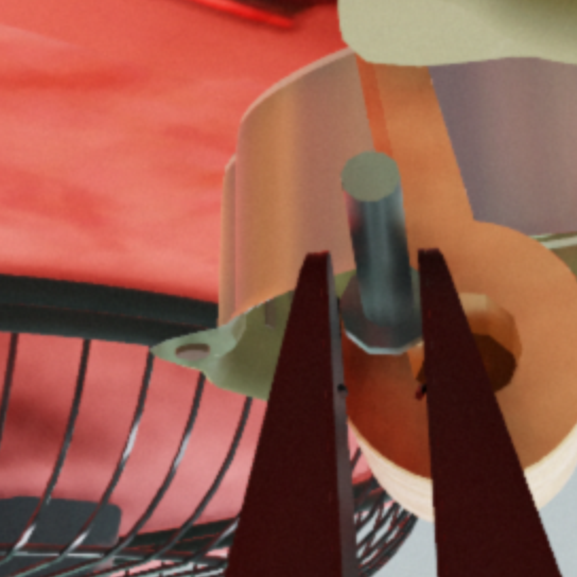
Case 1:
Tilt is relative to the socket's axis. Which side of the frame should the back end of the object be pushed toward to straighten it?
Left
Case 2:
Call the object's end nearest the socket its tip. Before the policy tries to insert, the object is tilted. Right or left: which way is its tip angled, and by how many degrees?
Left, 2.7 degrees
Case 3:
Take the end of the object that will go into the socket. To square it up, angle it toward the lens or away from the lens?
Away from the lens
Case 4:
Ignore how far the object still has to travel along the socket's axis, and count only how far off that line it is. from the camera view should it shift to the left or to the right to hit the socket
to the right
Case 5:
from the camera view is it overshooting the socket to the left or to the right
to the left
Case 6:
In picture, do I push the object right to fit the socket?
Yes
